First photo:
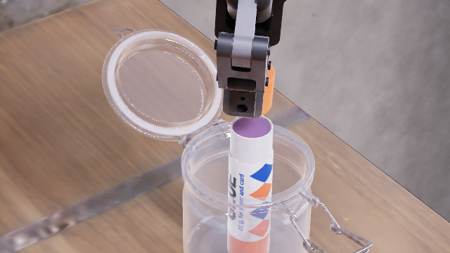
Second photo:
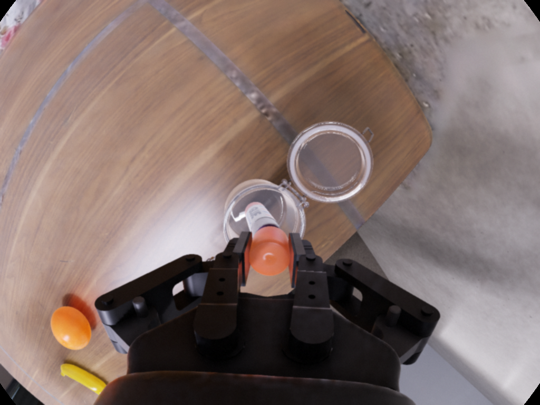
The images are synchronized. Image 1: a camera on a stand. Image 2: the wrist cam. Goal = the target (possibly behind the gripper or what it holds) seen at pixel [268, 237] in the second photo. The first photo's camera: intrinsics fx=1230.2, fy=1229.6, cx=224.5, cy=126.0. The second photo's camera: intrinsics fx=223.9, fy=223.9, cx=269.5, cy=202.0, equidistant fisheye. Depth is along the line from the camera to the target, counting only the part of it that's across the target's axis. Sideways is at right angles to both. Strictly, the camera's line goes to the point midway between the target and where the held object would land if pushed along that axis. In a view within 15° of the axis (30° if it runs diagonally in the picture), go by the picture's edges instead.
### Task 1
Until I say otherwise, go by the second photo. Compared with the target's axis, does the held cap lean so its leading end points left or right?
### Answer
right
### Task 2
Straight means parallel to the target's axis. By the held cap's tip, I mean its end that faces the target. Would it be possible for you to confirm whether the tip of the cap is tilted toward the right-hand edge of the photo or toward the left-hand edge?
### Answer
It is tilted toward the right-hand edge.
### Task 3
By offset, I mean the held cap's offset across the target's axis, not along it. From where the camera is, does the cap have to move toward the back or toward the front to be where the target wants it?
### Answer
back
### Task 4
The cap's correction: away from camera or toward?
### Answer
Away from the camera.
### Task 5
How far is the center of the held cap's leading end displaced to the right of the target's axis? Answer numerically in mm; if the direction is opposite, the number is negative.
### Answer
-1.1
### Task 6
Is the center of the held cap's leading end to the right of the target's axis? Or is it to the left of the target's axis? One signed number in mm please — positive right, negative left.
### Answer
-1.1
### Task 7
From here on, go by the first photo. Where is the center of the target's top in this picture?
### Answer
(251, 125)
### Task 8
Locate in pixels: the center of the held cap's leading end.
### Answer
(248, 100)
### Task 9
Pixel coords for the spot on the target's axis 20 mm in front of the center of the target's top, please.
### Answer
(252, 98)
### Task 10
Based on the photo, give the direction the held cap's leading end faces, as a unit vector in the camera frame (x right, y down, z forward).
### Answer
[-0.05, 0.66, 0.75]
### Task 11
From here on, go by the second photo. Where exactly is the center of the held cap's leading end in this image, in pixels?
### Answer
(270, 243)
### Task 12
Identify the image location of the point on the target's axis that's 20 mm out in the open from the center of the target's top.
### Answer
(273, 246)
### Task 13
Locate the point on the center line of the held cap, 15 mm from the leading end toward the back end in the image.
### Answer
(269, 252)
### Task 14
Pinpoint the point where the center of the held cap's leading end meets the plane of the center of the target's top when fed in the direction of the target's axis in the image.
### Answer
(266, 235)
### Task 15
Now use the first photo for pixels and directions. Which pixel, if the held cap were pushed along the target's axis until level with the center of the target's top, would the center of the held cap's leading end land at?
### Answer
(247, 128)
